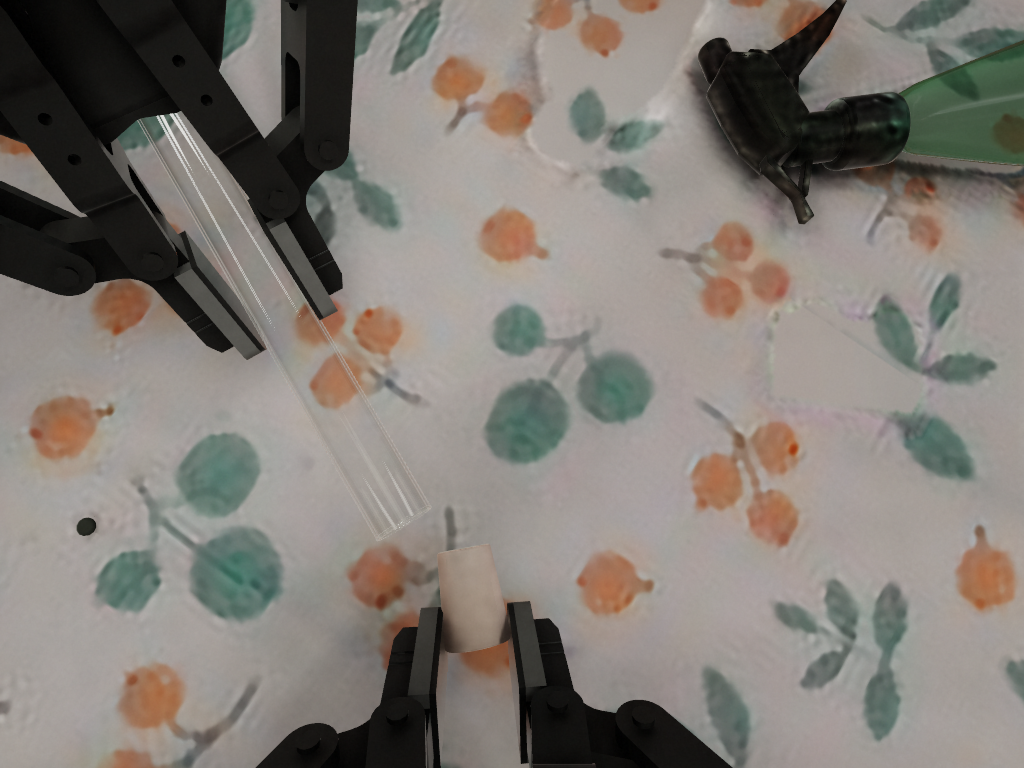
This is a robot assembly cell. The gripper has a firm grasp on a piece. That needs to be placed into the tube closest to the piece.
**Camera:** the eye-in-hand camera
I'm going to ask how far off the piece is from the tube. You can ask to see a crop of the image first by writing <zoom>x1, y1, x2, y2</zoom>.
<zoom>310, 410, 580, 680</zoom>
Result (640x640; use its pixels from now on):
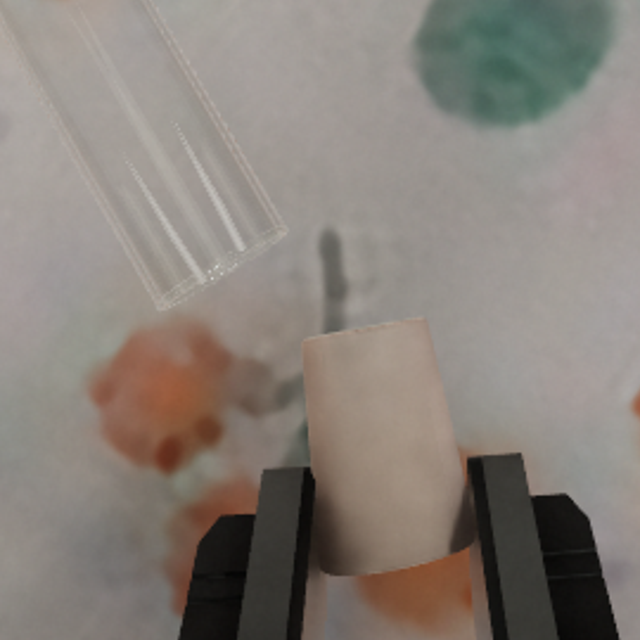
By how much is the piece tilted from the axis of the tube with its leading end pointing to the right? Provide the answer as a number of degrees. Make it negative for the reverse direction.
22.0
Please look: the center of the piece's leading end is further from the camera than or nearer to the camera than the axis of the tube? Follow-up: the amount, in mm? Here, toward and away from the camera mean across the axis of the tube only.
Can't tell exactly from this view: somewhere between 16.0 mm nearer and 6.0 mm further. A closer look or another angle would help.
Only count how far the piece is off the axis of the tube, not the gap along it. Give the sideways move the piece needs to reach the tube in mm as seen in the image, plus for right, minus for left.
-11.4 mm
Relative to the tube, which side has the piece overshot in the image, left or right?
Right
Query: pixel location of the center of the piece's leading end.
(363, 327)
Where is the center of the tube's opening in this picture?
(225, 271)
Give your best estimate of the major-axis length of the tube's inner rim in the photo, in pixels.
133
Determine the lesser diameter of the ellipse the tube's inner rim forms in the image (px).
7
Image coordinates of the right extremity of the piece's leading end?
(427, 315)
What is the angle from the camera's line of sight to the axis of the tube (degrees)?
86.9
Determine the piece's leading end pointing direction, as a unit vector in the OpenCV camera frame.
[-0.18, -0.96, 0.23]
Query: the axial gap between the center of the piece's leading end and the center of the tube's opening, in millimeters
15.7
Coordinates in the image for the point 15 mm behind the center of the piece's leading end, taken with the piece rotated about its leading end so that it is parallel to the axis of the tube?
(427, 434)
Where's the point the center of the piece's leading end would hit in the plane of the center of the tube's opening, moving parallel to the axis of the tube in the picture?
(299, 219)
